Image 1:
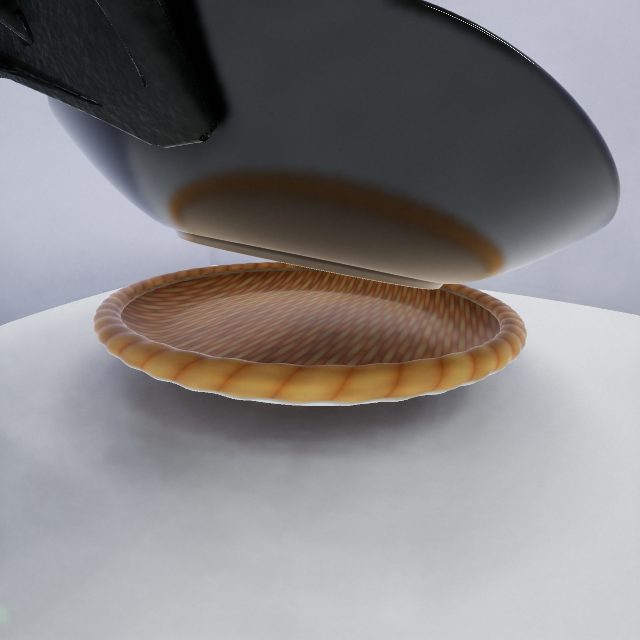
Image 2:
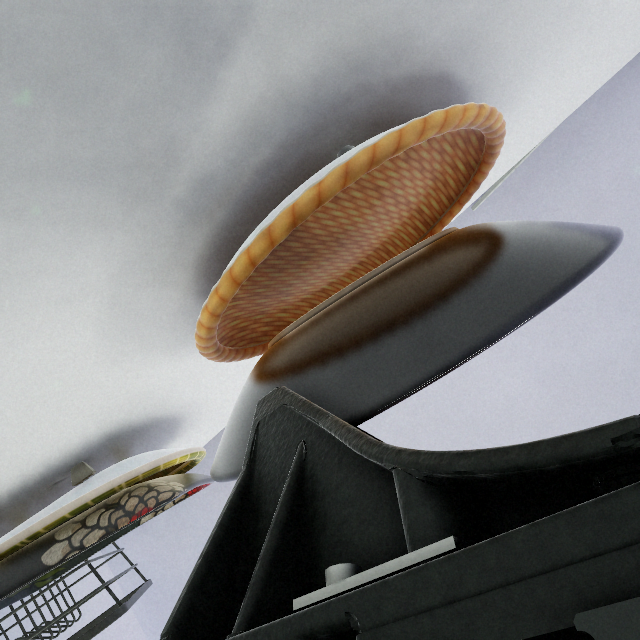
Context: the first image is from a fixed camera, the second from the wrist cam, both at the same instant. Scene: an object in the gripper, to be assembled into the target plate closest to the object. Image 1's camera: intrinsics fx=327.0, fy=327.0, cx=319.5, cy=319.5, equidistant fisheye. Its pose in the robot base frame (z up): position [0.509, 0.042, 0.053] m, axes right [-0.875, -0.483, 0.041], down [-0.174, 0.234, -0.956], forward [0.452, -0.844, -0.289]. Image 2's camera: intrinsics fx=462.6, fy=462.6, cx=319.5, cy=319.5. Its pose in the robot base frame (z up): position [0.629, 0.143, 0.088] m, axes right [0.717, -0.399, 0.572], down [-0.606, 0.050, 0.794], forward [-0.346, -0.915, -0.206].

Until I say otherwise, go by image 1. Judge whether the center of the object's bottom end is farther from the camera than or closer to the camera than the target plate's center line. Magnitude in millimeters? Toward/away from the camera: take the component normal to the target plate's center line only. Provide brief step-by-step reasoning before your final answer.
Image 1: leading end at (309, 256), target plate at (312, 285)
Image 2: leading end at (359, 288), target plate at (357, 261)
Let g be the gap along the axis, d the offset away from image 1's camera, and s the offset to the right in image 1
s ≈ -1.9 mm
In image 1 it looks 11.3 mm out along the axis: 0.98 g + 0.19 d = 11.3
In image 2 it looks -7.0 mm across the axis (right is positive): 0.68 d - 0.74 s = -7.0
Solving: g = 13.9 mm, d = -12.4 mm
=> Closer, 12.4 mm

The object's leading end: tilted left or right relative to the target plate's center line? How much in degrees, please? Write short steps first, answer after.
Leading end at (309, 256)
30 mm back along its center line: (324, 183)
If it were straight, that would be at (312, 181)
The difference has a component of 12.6 px right
At about 2.56 px/mm, that's 12.6 / 2.56 = 4.9 mm
Its tail end leans asin(4.9 / 30) = 9° that way, so its leading end points left
=> Left, 9°

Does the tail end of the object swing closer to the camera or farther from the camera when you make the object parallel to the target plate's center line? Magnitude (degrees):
Closer, 3°

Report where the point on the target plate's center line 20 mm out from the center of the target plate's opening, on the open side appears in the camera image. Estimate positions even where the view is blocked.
(314, 240)

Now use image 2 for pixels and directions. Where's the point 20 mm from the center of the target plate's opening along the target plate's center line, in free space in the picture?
(381, 292)

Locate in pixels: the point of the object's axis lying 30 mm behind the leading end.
(392, 340)

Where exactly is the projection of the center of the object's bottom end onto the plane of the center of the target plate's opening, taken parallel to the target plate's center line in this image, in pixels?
(342, 265)

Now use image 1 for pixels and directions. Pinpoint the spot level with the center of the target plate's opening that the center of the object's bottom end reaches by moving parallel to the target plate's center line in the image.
(308, 291)
